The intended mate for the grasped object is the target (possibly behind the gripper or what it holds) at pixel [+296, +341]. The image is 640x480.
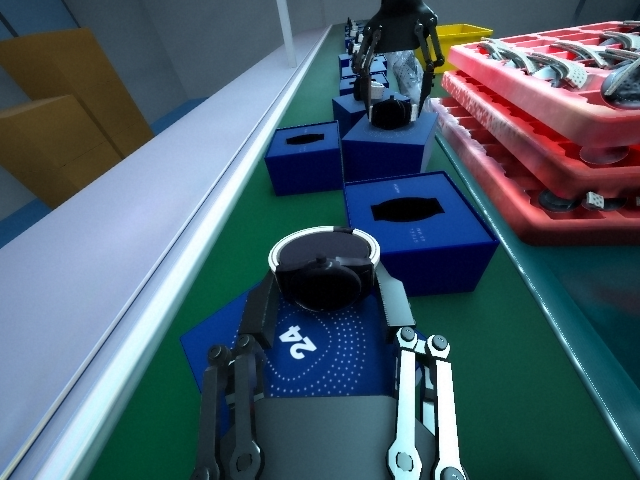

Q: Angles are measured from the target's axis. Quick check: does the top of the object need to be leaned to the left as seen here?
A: Yes.

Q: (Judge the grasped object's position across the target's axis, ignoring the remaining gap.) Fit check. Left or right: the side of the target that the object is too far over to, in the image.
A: Right

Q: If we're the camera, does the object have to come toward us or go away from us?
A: toward us

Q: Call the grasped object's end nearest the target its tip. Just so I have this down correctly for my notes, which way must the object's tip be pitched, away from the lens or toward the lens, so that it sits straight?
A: Away

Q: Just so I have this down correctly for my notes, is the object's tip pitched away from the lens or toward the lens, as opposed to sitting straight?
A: Toward

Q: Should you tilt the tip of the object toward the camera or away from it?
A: away
